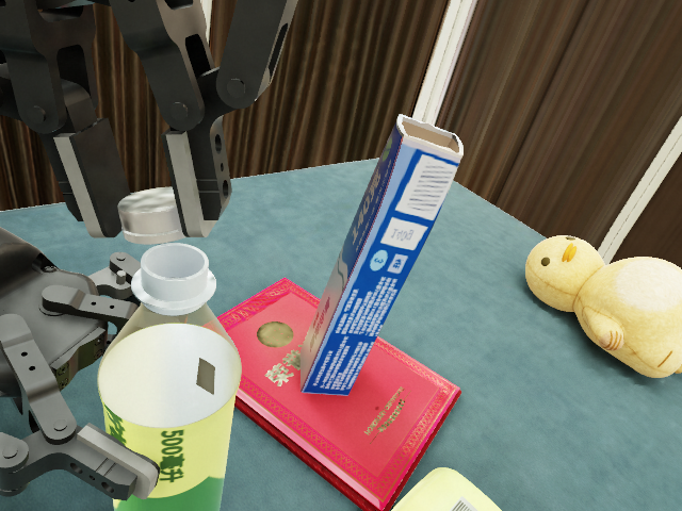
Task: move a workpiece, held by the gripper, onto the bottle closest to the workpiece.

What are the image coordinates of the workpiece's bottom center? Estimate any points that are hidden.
(164, 229)
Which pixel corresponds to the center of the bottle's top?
(175, 260)
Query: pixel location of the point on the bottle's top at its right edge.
(208, 260)
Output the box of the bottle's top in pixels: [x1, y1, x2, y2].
[140, 242, 208, 280]
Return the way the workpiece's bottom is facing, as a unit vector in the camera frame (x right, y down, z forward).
[0.04, 0.90, 0.44]
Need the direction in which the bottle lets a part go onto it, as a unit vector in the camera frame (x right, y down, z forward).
[-0.22, 0.81, 0.55]
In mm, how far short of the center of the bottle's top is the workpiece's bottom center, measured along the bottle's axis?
12.6 mm
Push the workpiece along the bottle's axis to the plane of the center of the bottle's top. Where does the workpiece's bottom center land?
(163, 256)
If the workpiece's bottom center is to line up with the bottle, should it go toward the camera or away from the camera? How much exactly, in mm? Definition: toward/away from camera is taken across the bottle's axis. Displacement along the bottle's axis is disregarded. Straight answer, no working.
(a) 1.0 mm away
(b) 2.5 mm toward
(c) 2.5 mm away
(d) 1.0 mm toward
b
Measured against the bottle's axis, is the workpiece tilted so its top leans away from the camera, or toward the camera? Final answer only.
away
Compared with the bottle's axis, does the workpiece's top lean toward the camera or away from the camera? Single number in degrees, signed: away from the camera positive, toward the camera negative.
12.4
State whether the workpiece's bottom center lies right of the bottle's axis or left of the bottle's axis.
left
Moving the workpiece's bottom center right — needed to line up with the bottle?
yes
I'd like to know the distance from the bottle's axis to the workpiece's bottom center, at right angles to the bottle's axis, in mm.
5.0
